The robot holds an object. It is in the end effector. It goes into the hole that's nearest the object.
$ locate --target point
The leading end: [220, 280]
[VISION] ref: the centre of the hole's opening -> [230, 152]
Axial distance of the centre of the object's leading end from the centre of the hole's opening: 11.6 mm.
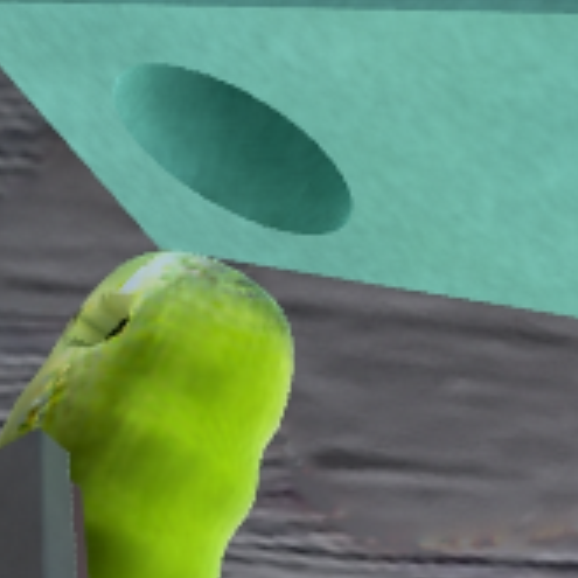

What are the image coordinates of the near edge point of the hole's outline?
[260, 99]

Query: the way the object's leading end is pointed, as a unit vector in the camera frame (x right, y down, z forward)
[0.46, -0.85, 0.25]

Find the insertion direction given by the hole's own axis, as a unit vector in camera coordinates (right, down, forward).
[0.54, -0.81, 0.25]

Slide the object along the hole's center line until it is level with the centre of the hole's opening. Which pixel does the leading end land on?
[290, 168]

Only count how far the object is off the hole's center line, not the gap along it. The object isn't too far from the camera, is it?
No, it isn't.

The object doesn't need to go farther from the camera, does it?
Yes, it does.

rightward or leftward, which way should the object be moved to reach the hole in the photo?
leftward

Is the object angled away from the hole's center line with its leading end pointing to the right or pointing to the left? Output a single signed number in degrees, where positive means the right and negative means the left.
-4.9

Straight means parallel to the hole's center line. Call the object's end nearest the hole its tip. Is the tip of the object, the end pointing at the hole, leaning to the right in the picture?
No
